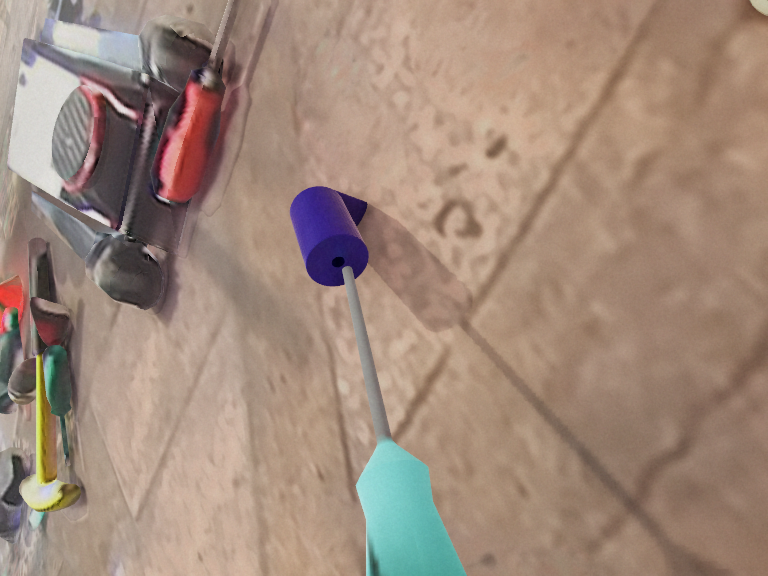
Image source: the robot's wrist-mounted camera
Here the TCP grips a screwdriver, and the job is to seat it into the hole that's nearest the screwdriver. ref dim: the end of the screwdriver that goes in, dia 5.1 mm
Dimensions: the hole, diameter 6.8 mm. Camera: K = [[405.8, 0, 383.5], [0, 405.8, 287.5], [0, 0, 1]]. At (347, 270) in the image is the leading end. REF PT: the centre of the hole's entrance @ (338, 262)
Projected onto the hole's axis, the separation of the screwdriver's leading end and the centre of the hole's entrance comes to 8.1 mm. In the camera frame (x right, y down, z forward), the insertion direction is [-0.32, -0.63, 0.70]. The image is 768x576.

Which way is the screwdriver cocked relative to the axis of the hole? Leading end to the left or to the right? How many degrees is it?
right, 6.5°
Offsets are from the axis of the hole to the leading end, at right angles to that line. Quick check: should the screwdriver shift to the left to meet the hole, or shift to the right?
It should shift to the left.
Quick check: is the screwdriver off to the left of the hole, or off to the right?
It's off to the right.
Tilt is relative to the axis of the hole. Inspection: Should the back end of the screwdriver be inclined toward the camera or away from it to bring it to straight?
The back end should be inclined 3.7° away from the camera.
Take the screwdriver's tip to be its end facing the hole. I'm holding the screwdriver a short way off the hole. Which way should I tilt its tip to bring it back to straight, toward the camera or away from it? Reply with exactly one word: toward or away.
toward
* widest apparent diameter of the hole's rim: 13 px
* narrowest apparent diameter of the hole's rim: 10 px
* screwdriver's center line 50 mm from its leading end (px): (363, 342)
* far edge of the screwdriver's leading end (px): (348, 274)
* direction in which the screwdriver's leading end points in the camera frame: [-0.20, -0.63, 0.75]
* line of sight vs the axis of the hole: 39.3°
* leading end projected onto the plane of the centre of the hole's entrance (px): (343, 260)
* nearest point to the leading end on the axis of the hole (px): (342, 271)
